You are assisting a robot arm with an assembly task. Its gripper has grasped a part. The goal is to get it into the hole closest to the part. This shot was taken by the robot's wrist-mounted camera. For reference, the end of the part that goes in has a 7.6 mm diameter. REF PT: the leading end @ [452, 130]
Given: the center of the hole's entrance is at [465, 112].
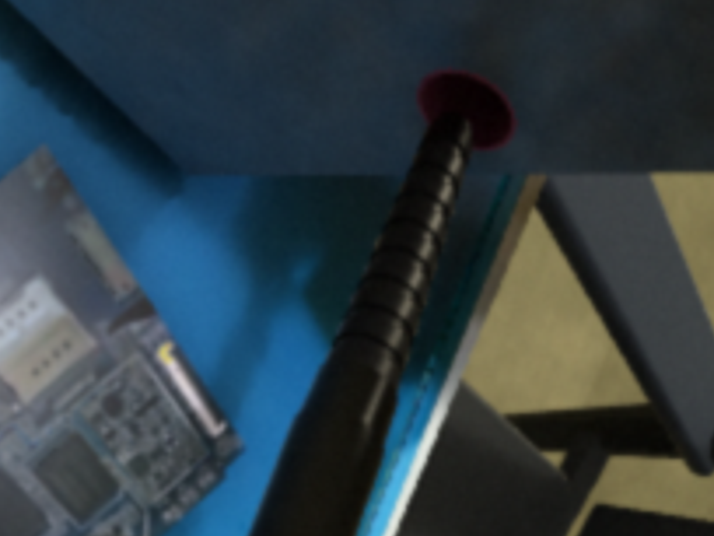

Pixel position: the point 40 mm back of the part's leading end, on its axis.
[346, 417]
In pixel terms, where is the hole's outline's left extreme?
[421, 91]
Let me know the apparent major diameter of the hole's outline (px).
97 px
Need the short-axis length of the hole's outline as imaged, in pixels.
65 px
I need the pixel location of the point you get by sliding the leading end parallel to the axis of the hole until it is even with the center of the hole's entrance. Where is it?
[456, 120]
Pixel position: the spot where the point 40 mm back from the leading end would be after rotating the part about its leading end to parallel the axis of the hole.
[334, 441]
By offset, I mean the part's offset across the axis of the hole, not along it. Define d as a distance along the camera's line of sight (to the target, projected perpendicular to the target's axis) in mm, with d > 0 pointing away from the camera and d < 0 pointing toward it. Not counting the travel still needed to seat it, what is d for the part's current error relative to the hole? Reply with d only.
2.1
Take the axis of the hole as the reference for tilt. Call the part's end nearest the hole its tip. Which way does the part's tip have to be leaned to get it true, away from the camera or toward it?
Toward
